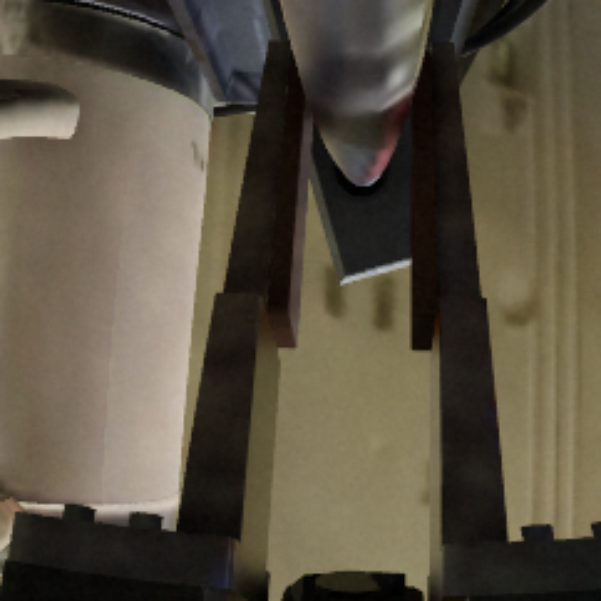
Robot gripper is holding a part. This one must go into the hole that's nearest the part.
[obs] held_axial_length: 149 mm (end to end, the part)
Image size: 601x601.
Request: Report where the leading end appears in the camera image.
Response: (362, 168)
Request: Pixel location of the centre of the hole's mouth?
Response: (361, 168)
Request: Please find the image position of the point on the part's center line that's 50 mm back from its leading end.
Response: (359, 85)
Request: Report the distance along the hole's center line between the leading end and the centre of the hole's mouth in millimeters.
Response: Can't tell exactly when looking along the axis: about 0 to 12 mm. A look from the side would help.
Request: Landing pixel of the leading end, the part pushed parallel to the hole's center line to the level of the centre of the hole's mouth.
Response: (361, 171)
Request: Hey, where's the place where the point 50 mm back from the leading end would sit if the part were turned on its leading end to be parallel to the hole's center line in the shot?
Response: (396, 100)
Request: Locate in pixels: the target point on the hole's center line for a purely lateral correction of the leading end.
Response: (363, 165)
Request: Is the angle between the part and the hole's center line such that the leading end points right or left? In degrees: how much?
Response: Right, 7 degrees
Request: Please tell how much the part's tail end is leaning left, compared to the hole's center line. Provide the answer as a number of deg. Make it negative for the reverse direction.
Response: 7
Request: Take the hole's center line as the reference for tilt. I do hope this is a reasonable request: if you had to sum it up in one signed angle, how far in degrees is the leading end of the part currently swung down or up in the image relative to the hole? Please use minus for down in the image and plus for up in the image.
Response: -3°
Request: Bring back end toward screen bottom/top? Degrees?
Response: Toward screen bottom, 3°
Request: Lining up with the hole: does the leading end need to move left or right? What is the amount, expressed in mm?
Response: 0.0 mm
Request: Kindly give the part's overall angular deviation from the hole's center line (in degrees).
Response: 7 degrees
